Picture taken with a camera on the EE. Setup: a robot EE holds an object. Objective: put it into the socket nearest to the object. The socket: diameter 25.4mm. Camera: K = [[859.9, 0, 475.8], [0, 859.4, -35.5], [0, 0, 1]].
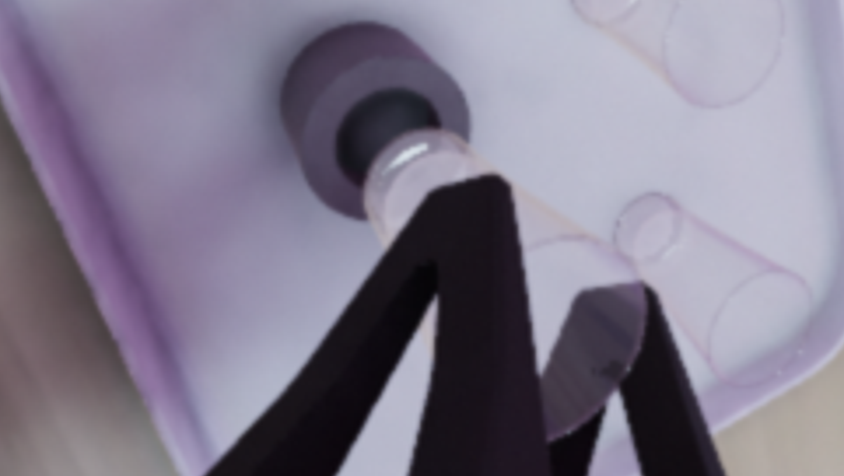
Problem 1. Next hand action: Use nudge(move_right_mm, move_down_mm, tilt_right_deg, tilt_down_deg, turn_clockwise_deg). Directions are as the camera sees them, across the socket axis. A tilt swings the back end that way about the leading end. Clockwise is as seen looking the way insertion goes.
nudge(1.6, 2.7, -2, 0, 0)
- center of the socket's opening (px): x=389, y=140
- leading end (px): x=418, y=181
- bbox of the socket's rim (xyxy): [334, 88, 441, 192]
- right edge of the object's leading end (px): x=473, y=170
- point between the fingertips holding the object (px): x=545, y=239
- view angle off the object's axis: 33°
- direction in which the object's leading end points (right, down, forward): [-0.40, -0.20, 0.89]
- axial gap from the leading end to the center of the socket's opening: 27 mm
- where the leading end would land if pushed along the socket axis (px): x=382, y=130
